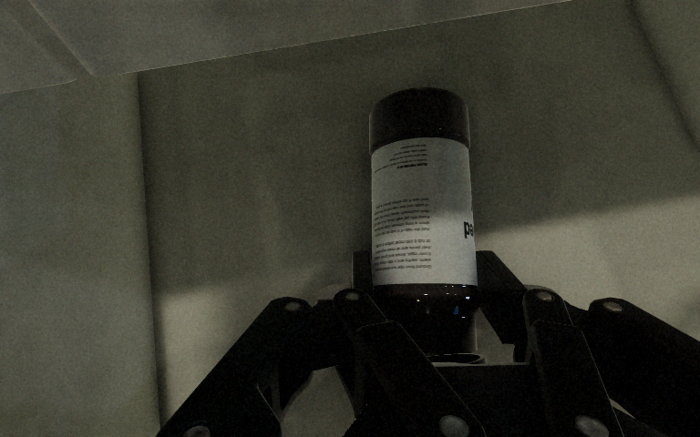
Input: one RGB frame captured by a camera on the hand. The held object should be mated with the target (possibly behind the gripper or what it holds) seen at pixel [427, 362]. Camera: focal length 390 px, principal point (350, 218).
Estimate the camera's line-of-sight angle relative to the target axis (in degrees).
83

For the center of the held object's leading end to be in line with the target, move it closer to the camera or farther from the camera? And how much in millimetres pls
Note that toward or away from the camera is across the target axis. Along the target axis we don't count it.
Can't tell exactly from this view: probably between 12.0 mm closer and 1.0 mm farther. A closer look or another angle would help.

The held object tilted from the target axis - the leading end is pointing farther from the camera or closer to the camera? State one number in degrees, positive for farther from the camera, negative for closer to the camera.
0

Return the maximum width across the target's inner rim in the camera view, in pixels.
103

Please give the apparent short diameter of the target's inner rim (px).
13

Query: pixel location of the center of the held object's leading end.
(426, 348)

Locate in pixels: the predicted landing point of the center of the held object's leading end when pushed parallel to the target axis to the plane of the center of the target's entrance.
(428, 361)

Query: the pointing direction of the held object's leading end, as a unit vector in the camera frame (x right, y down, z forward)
[-0.01, 0.97, -0.23]

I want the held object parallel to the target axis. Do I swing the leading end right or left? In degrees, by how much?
8 degrees right

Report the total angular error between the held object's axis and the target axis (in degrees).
8
